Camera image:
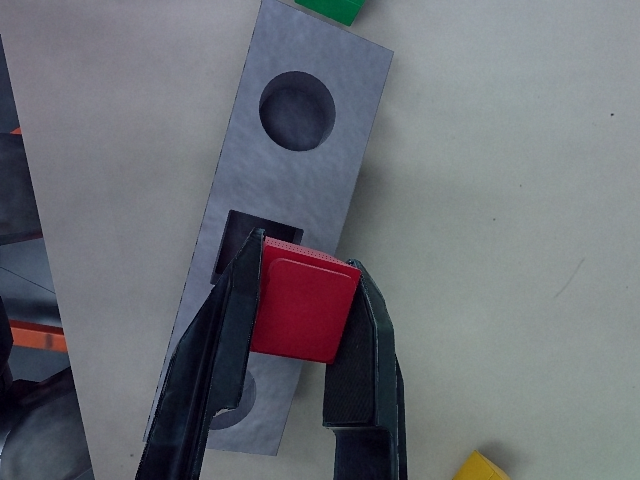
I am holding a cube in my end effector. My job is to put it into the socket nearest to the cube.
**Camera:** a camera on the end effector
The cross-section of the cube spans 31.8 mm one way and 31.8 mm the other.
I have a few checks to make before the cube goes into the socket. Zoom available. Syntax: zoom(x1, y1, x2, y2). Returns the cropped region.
zoom(180, 190, 380, 390)
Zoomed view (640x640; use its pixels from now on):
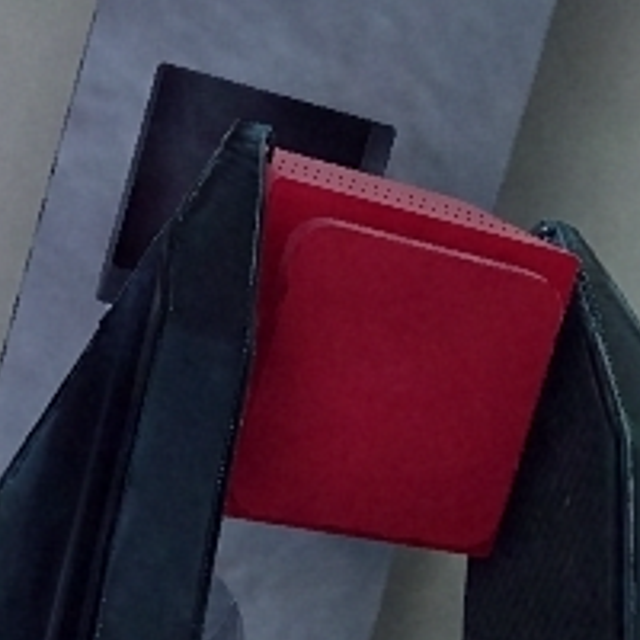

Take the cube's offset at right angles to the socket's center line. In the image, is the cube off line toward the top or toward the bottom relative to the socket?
Toward the bottom

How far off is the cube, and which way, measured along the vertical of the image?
8.2 mm toward the bottom

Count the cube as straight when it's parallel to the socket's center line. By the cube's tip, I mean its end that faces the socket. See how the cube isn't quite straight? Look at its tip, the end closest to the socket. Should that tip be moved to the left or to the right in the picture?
Right

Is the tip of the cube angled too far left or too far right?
Too far left

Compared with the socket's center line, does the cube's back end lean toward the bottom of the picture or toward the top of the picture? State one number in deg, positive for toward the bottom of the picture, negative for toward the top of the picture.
1

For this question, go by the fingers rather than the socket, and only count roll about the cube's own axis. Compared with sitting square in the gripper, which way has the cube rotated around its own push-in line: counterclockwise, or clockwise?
It has rotated counterclockwise, by 2 degrees.

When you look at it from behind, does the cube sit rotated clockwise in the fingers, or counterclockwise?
counterclockwise

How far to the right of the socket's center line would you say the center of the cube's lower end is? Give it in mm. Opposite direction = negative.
8.0

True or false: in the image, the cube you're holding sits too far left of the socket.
False
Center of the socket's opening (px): [248, 212]
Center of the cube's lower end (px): [315, 286]
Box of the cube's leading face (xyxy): [158, 135, 462, 426]
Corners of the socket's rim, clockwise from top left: [159, 60], [397, 127], [332, 354], [93, 300]
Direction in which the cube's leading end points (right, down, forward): [-0.30, -0.12, 0.95]
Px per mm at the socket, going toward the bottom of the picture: 7.2

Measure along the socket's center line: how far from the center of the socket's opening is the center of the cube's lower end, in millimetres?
Can't tell exactly from nearly end-on: probably 9 to 25 mm. A side view would settle it.
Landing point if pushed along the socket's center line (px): [308, 267]
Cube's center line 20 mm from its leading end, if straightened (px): [331, 327]
